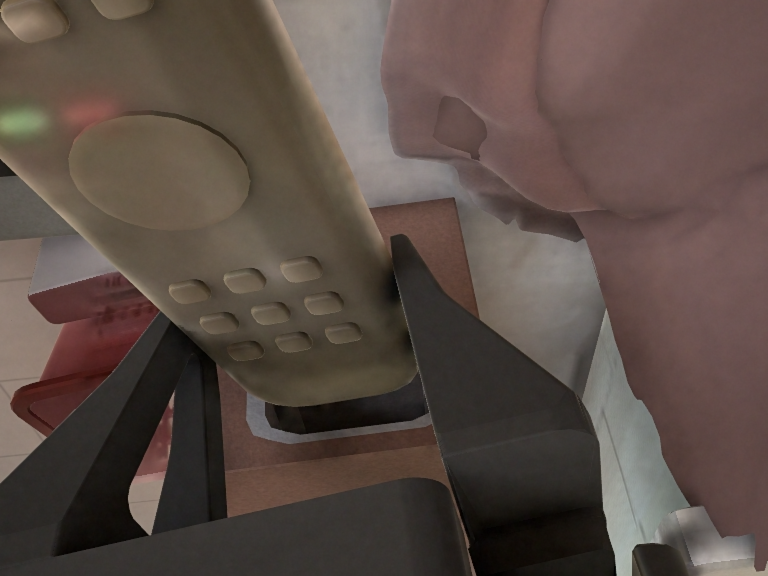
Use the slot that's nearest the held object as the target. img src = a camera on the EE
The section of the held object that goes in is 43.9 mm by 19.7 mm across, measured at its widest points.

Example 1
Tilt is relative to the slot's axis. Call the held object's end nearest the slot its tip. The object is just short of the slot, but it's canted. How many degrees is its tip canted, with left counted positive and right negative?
-12°
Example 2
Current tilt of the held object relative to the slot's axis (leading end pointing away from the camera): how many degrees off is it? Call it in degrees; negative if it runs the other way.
4
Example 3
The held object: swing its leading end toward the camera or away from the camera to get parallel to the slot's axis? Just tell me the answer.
Toward
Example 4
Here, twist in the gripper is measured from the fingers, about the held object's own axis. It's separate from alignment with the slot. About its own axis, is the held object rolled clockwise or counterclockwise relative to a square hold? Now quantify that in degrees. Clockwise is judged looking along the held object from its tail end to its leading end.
Clockwise, 7°
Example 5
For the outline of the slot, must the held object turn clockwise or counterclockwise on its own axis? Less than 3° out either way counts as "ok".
Counterclockwise
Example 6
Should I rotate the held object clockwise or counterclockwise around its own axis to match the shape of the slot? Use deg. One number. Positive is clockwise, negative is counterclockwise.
-4
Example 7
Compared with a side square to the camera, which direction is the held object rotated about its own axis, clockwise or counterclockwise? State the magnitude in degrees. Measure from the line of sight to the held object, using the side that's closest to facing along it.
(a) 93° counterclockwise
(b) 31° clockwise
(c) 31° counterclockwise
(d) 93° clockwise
b
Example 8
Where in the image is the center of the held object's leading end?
(348, 377)
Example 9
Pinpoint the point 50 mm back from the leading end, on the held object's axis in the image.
(268, 269)
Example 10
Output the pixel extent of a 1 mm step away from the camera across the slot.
3.4
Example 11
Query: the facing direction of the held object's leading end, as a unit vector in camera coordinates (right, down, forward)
[0.27, 0.51, 0.82]
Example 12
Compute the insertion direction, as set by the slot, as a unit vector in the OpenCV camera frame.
[0.09, 0.63, 0.77]
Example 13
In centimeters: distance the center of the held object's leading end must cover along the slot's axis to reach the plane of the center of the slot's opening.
0.67 cm
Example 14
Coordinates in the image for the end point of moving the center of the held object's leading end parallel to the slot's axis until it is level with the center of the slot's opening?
(351, 392)
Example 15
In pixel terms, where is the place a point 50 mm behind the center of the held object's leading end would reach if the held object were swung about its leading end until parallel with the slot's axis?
(315, 239)
